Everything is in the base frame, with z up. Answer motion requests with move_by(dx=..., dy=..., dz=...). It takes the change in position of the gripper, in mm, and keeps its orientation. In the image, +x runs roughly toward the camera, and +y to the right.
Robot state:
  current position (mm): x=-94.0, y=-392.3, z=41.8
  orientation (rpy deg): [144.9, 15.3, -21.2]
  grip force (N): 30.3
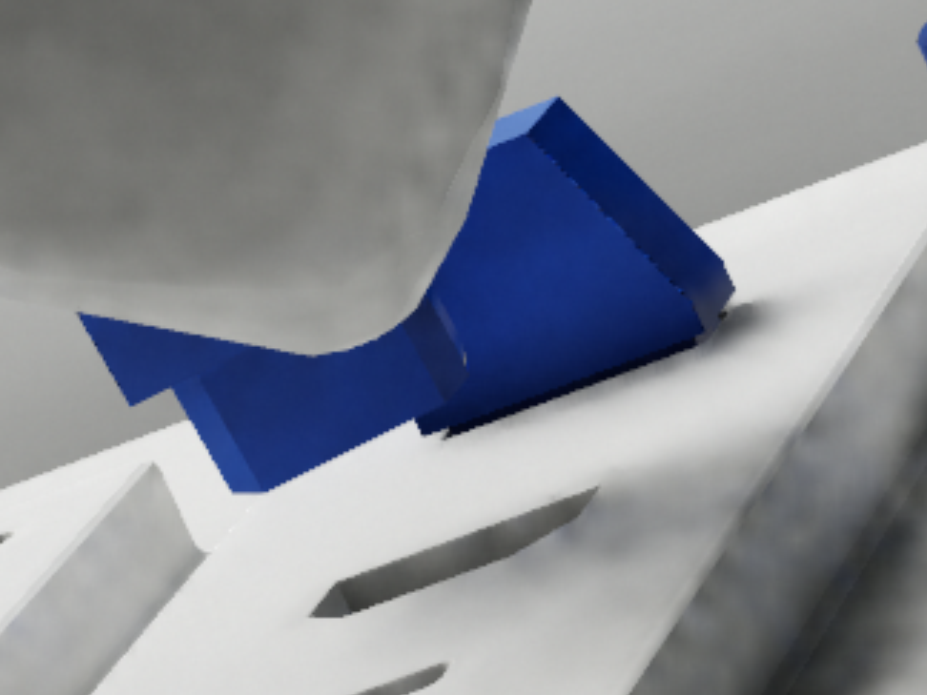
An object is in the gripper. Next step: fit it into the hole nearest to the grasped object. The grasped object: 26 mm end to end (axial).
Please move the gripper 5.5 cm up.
move_by(dx=0.0, dy=0.0, dz=55.0)
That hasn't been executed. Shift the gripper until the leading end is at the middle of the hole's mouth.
move_by(dx=6.8, dy=2.3, dz=-9.1)
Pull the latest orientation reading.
[144.9, 15.3, -21.2]
